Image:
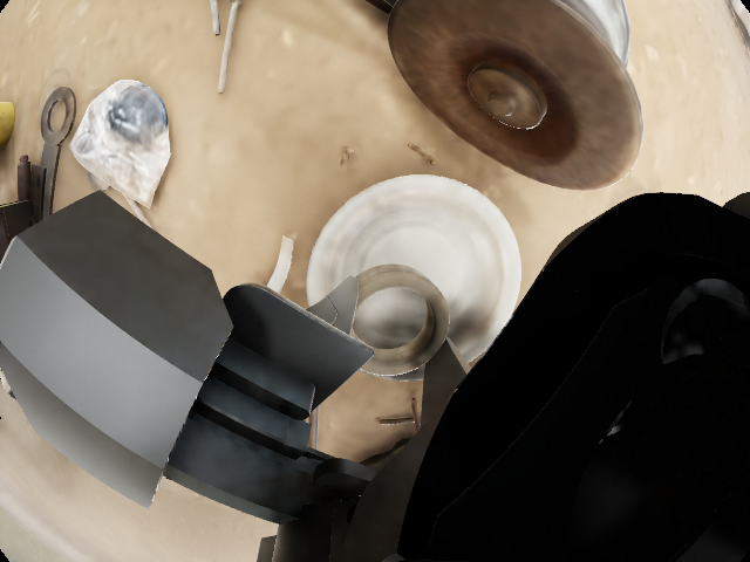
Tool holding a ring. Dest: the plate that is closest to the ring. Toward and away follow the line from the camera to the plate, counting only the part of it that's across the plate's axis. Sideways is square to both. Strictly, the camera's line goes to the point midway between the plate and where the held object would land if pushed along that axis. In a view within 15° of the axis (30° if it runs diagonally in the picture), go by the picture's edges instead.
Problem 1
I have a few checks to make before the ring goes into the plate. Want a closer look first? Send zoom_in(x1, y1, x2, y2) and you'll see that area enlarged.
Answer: zoom_in(220, 90, 630, 500)
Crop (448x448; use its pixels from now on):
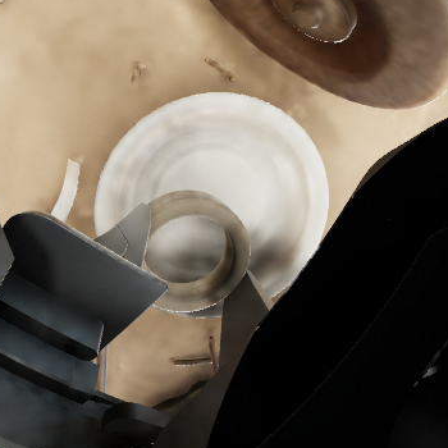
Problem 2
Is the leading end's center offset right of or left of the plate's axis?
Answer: left
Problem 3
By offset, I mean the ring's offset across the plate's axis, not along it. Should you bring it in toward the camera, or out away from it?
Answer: In toward the camera
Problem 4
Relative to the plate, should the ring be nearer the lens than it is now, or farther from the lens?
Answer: Nearer
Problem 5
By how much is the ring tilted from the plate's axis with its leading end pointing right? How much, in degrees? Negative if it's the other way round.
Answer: -4
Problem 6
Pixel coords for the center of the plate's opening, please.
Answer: (219, 219)
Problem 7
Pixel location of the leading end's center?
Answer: (184, 246)
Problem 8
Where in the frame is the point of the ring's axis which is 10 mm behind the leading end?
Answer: (188, 256)
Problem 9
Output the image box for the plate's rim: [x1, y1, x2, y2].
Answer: [102, 102, 322, 313]
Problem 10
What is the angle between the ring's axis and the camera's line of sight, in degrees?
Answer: 26°
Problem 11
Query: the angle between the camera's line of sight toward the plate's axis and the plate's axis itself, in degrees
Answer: 26°
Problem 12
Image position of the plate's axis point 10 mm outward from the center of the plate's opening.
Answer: (224, 229)
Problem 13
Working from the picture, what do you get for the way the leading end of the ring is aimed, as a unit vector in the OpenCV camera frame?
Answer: [-0.14, -0.31, 0.94]
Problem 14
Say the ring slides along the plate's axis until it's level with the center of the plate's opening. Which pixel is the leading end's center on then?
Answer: (183, 243)
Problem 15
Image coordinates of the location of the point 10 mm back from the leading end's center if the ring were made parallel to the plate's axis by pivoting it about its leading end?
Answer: (187, 257)
